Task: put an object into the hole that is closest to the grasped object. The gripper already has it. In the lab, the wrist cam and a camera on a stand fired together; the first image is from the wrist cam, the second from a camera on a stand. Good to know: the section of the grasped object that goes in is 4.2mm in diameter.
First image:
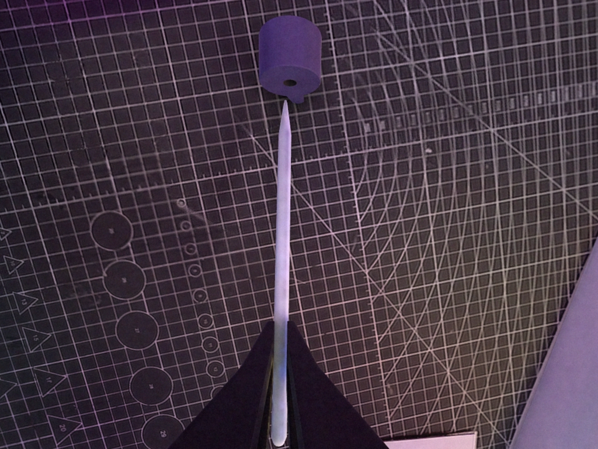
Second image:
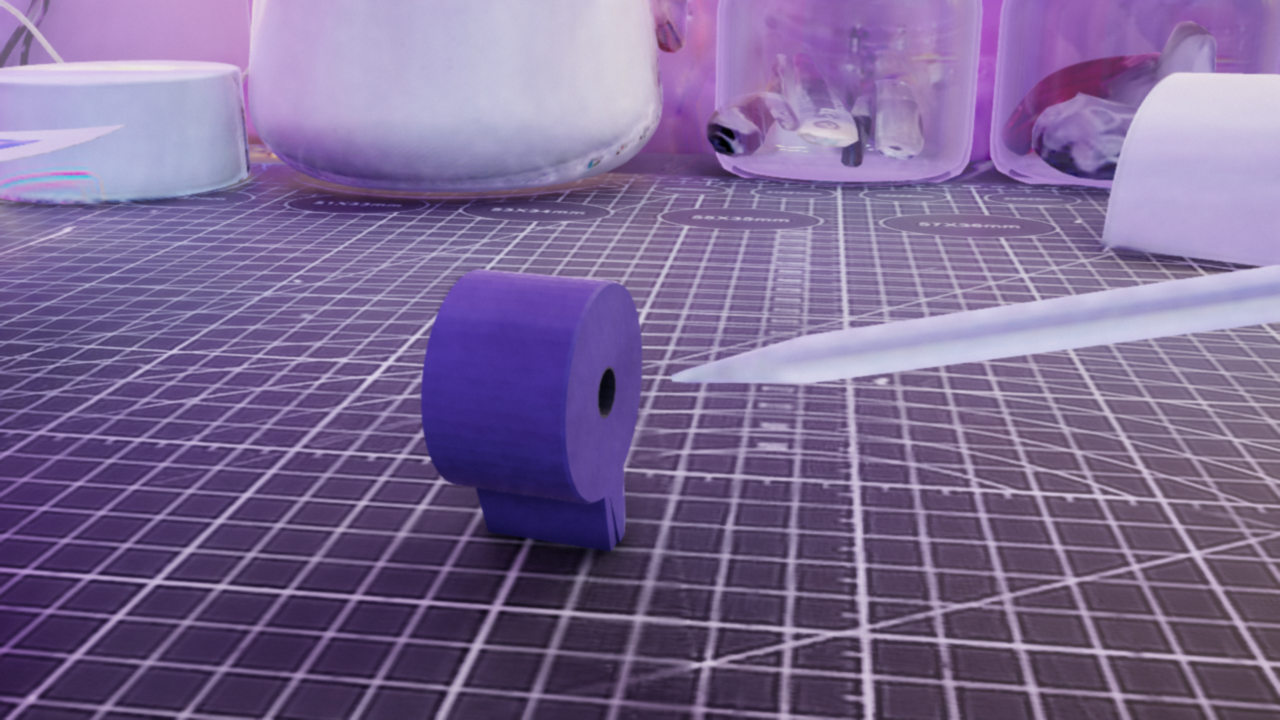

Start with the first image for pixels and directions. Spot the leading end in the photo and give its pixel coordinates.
(285, 100)

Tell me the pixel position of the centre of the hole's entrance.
(290, 83)

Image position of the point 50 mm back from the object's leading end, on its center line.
(283, 196)

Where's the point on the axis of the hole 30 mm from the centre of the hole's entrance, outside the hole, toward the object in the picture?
(289, 142)

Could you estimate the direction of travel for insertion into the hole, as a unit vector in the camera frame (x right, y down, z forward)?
[0.01, -0.99, -0.10]

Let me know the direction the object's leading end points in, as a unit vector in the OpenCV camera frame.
[0.01, -0.99, 0.15]

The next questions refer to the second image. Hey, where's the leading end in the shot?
(672, 378)

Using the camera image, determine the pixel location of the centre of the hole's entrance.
(607, 392)

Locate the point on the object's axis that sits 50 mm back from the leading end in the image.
(1054, 325)

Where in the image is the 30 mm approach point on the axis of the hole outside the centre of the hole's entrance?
(816, 416)

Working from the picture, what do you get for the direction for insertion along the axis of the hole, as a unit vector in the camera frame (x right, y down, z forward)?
[-0.95, -0.10, 0.31]

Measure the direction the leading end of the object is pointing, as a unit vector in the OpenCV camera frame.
[-0.91, 0.13, 0.39]

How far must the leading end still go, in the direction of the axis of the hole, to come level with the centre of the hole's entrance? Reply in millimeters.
10 mm

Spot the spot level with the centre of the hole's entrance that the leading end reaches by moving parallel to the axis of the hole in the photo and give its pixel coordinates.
(600, 370)

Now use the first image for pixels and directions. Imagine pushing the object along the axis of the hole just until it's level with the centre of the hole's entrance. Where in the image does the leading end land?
(285, 78)

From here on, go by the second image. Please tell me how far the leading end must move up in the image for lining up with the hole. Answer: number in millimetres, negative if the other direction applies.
-3

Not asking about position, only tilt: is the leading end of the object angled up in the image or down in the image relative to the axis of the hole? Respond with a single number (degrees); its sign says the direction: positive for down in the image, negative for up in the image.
13.1

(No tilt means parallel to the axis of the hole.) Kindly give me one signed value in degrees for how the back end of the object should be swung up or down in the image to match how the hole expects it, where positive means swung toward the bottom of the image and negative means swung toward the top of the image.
+13.1°

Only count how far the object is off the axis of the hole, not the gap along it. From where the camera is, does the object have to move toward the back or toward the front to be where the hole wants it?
back

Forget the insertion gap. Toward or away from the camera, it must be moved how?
Away from the camera

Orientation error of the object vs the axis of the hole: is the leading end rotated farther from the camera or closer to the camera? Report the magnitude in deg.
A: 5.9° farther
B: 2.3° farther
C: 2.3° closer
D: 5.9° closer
A

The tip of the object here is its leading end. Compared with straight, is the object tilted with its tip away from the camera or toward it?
It's tilted with its tip away from the camera.
